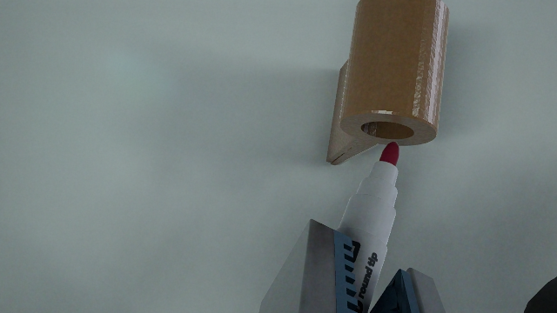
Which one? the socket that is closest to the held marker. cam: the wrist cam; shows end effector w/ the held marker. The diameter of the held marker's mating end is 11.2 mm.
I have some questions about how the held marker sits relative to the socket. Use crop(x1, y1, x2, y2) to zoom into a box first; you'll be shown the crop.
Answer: crop(307, 20, 557, 270)
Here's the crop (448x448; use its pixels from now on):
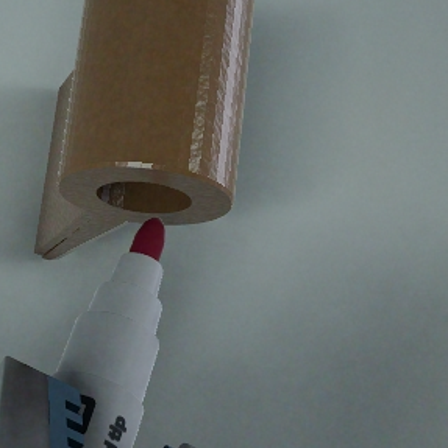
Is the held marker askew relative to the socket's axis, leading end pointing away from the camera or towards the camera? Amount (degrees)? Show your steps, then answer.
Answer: If it were straight, the held marker would be seen about 72° from end-on
It's seen about 59° from end-on
Its back end leans 72 - 59 = 13° towards the camera, so its leading end points away from the camera
Final answer: away, 13 degrees
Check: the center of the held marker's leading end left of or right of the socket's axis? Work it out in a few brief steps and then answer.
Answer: Leading end at (156, 219), socket at (143, 198)
Gap along the axis ≈ 2.8 mm
Pushed straight in, it lands at (159, 199)
Its miss has a component of 15.9 px right
Scale that way ≈ 7.47 px/mm
Offset = 15.9 / 7.47 = 2.1 mm
Final answer: right
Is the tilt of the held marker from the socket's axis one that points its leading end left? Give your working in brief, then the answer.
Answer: Leading end at (156, 219)
30 mm back along its center line: (88, 417)
If it were straight, that would be at (129, 440)
The difference has a component of 43.5 px left
At about 8.09 px/mm, that's 43.5 / 8.09 = 5.4 mm
Its back end leans asin(5.4 / 30) = 10° that way, so its leading end points right
Final answer: no
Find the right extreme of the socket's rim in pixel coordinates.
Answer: (191, 203)
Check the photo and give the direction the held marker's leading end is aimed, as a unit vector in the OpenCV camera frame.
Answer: [0.37, -0.83, 0.43]
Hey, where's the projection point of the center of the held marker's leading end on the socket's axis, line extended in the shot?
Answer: (141, 217)
